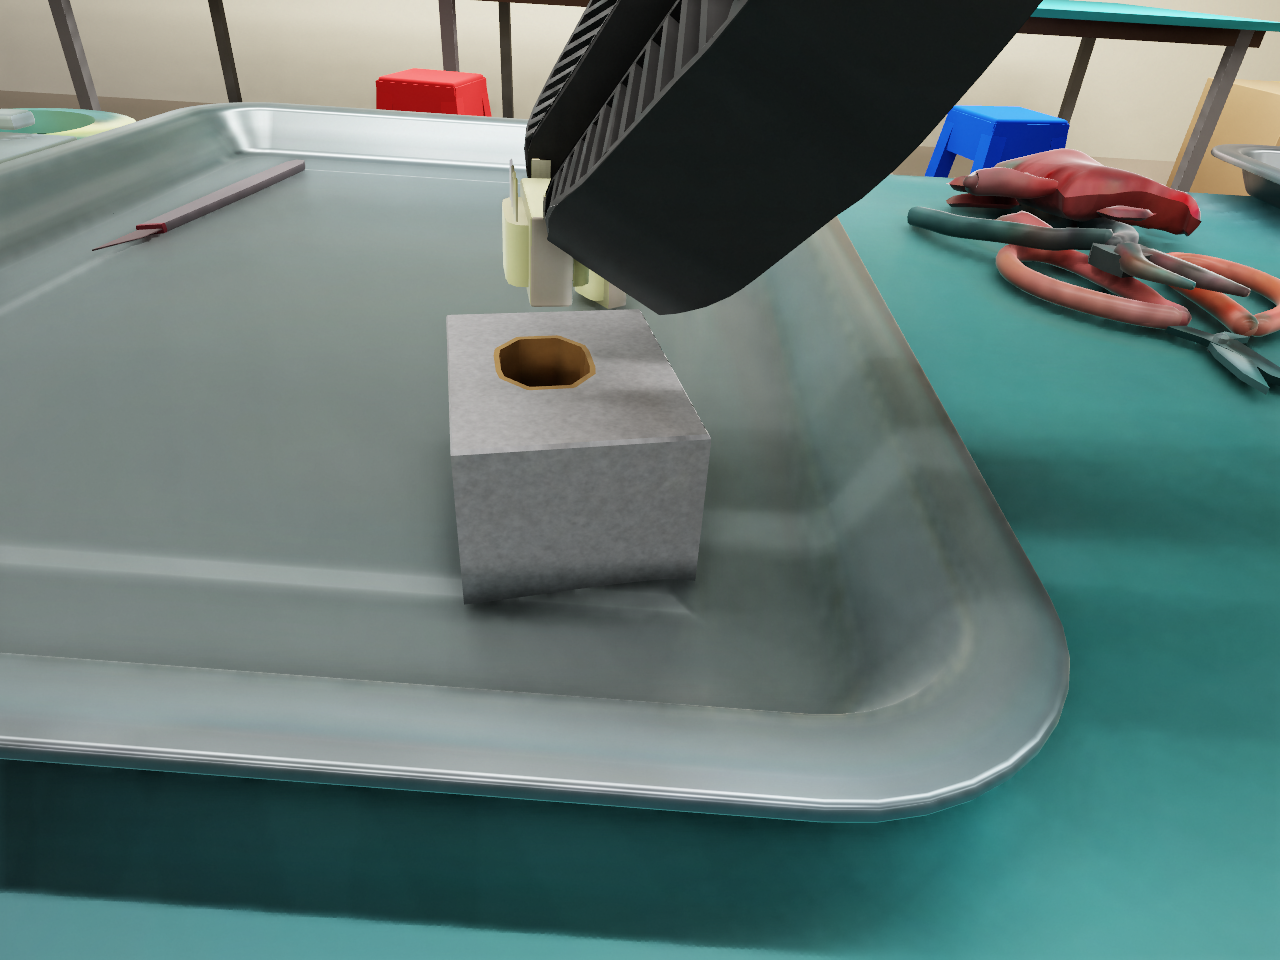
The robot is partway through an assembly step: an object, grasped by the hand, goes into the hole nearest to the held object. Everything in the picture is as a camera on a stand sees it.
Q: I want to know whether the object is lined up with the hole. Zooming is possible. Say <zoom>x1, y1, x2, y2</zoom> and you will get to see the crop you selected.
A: <zoom>340, 150, 750, 560</zoom>
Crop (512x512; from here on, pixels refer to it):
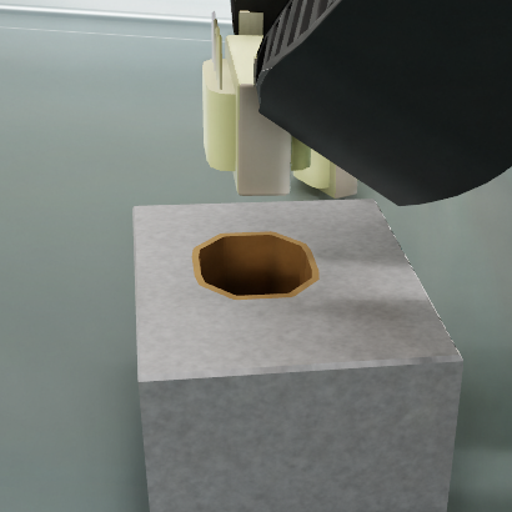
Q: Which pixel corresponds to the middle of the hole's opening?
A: (254, 263)
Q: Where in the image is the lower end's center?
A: (256, 167)
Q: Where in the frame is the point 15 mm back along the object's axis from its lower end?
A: (258, 54)
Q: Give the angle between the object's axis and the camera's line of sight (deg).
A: 65 deg
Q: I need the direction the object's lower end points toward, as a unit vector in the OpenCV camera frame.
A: [-0.09, 0.79, 0.61]
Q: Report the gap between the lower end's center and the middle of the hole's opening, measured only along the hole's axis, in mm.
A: 15 mm
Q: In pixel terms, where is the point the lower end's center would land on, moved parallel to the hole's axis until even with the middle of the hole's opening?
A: (257, 268)
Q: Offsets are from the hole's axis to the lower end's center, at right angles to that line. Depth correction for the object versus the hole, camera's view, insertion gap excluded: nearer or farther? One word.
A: farther
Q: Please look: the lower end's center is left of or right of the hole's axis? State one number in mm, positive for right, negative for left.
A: 0
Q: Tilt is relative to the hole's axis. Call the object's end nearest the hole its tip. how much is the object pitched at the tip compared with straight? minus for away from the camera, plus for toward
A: -5°
